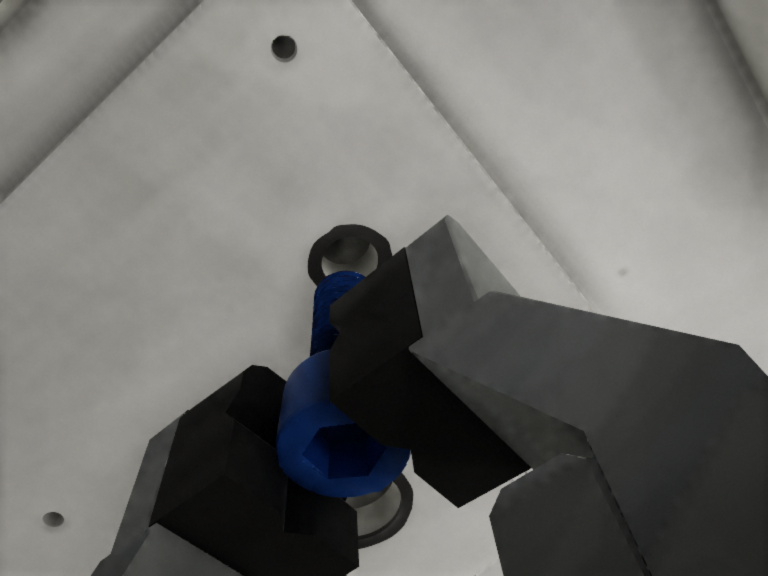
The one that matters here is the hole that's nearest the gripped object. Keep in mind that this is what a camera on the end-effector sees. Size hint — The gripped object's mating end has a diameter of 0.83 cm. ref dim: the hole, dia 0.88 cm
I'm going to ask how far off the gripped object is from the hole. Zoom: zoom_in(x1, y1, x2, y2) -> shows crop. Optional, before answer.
zoom_in(170, 100, 500, 430)
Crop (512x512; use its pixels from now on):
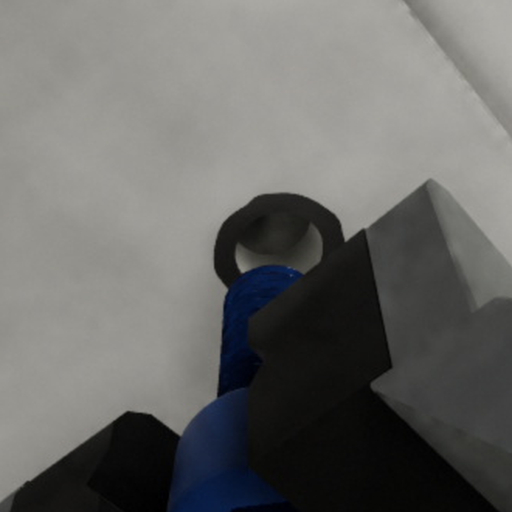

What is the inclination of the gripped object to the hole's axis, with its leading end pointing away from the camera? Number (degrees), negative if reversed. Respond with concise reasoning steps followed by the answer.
If it were straight, the gripped object would be seen about 27° from end-on
It's seen about 31° from end-on
Its rear end leans 31 - 27 = 4° away from the camera, so its leading end points towards the camera
So: -4

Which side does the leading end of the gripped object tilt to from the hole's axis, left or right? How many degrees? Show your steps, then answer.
Leading end at (272, 304)
20 mm back along its center line: (268, 454)
If it were straight, that would be at (301, 433)
The difference has a component of 38.1 px left
At about 14.79 px/mm, that's 38.1 / 14.79 = 2.6 mm
Its rear end leans asin(2.6 / 20) = 7° that way, so its leading end points right
So: Right, 7°

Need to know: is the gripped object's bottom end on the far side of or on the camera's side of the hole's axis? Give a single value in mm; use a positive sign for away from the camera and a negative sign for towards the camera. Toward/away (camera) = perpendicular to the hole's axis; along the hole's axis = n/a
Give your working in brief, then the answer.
Leading end at (272, 304), hole at (280, 253)
Gap along the axis ≈ 13.5 mm
Pushed straight in, it lands at (258, 243)
Its miss has a component of 14.9 px towards the camera
Scale that way ≈ 9.35 px/mm
Offset = 14.9 / 9.35 = 1.6 mm
So: -1.6

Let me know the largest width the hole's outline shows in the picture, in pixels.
89 px

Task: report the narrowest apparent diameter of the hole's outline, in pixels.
81 px

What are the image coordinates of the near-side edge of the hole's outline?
(270, 212)

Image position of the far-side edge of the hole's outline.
(289, 292)

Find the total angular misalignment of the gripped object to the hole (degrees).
8°
